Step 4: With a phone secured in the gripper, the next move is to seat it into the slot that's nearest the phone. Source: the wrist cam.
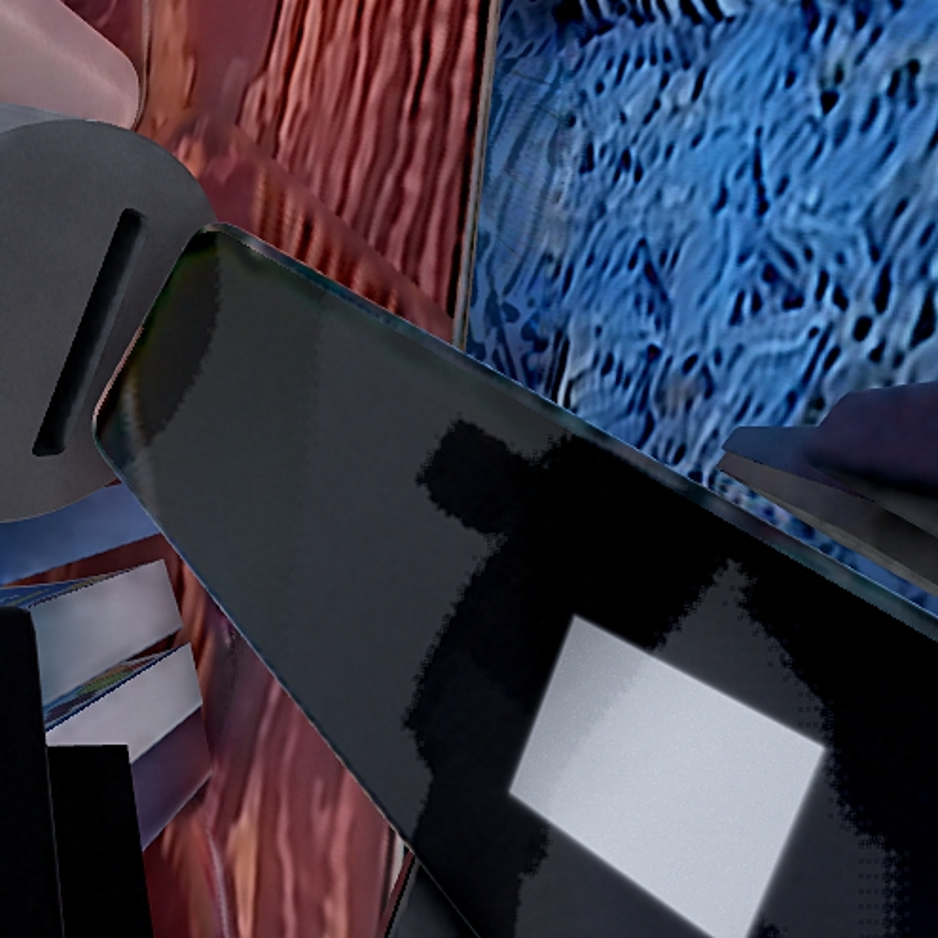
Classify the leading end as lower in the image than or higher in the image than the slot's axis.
higher
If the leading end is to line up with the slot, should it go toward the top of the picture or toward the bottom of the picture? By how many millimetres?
8 mm down
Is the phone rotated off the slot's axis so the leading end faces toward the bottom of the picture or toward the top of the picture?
up
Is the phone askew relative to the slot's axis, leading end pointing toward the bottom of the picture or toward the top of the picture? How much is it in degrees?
13° up
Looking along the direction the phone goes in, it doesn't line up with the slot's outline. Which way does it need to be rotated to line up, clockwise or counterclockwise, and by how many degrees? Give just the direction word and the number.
clockwise 3
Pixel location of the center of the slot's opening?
[93, 333]
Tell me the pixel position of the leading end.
[150, 325]
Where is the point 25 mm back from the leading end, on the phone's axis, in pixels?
[216, 381]
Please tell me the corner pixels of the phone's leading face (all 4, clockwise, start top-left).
[192, 224], [215, 234], [114, 415], [86, 416]
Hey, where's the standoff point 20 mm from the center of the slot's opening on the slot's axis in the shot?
[147, 360]
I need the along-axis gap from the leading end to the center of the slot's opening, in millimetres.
16
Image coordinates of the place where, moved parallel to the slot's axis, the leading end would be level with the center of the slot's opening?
[107, 306]
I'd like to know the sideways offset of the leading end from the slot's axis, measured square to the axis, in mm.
8
